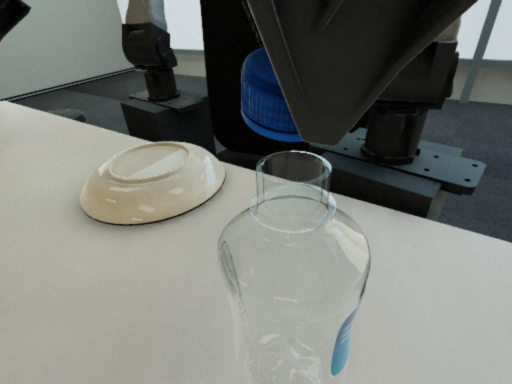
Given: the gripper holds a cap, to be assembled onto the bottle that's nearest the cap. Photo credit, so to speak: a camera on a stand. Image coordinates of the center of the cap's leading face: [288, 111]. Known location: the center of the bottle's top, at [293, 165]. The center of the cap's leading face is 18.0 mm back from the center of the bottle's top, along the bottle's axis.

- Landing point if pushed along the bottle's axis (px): [288, 159]

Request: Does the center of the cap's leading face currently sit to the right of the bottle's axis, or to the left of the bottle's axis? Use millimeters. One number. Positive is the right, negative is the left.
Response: -1.7

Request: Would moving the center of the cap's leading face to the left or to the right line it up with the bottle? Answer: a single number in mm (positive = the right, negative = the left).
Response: +1.7

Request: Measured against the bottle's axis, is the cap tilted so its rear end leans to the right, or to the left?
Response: Right

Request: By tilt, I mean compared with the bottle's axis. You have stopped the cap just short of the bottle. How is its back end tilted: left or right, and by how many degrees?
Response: Right, 6°

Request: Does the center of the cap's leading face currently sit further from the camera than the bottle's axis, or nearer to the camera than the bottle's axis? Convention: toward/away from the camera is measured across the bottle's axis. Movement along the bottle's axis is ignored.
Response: Further

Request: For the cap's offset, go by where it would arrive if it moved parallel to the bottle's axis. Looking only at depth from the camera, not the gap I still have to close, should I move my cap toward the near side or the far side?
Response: Toward the near side.

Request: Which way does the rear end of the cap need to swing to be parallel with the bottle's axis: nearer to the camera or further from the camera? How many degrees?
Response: Further, 16 degrees
